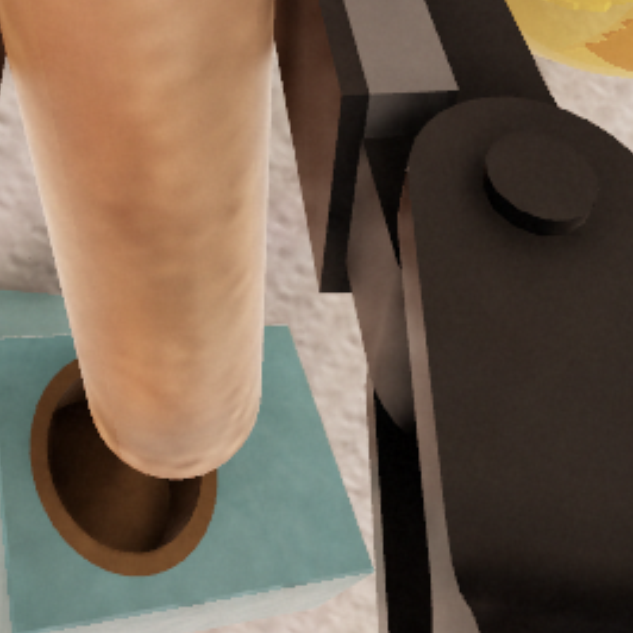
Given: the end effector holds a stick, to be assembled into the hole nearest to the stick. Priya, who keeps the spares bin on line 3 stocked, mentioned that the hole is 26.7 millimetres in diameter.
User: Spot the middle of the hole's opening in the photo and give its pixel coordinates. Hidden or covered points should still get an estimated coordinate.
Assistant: (125, 453)
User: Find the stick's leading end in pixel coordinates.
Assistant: (173, 383)
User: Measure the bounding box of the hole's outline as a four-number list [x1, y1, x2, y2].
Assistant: [47, 367, 201, 553]
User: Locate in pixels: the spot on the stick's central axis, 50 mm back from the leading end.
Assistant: (154, 188)
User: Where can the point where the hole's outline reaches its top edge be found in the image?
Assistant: (125, 368)
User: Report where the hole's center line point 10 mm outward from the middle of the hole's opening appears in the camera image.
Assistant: (149, 427)
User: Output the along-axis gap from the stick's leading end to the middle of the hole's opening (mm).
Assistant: 19.7 mm
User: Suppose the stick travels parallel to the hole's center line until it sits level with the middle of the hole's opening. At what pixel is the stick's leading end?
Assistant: (126, 436)
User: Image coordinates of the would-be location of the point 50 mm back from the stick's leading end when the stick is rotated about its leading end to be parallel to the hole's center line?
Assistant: (336, 198)
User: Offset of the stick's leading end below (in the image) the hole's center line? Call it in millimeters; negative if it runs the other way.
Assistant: -2.6
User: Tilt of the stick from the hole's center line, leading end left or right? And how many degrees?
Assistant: Right, 26 degrees
